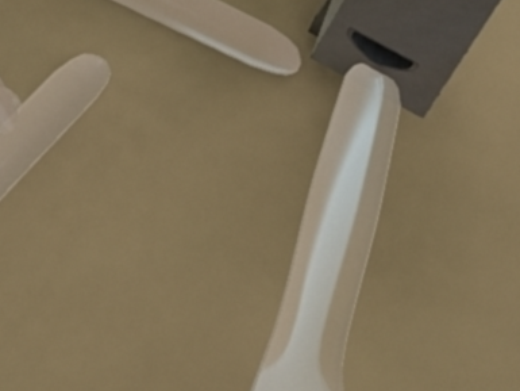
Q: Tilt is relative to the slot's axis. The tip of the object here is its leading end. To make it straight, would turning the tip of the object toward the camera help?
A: Yes
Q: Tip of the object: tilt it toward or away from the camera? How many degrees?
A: Toward, 2°
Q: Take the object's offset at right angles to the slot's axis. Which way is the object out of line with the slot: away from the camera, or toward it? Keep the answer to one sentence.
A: It is out of line away from the camera.
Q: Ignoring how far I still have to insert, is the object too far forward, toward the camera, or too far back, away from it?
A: It's too far back.
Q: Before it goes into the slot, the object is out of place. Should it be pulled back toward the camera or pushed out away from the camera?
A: Pulled back
